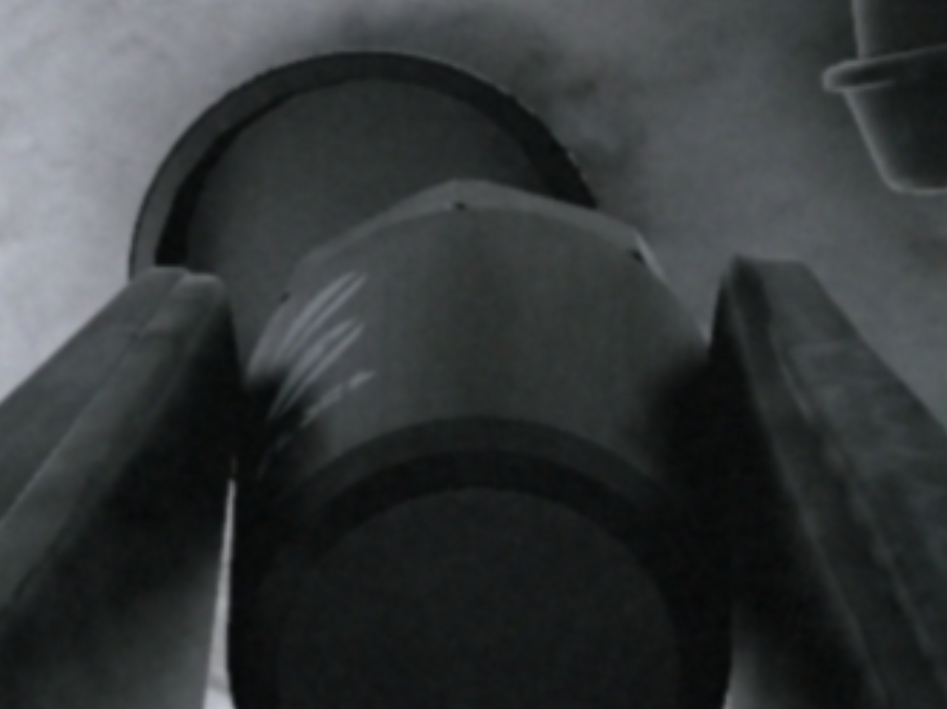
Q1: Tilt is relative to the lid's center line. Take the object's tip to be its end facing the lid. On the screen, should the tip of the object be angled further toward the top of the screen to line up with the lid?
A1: No

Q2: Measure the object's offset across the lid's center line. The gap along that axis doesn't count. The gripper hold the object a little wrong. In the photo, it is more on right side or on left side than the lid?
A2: Right side

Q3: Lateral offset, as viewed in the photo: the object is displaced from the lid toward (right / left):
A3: Right

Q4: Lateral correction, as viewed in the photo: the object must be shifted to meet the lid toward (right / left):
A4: Left

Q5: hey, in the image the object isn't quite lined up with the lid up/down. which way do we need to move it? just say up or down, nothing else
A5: up

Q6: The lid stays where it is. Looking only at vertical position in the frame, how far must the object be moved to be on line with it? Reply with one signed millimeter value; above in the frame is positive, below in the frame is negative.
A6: +1 mm
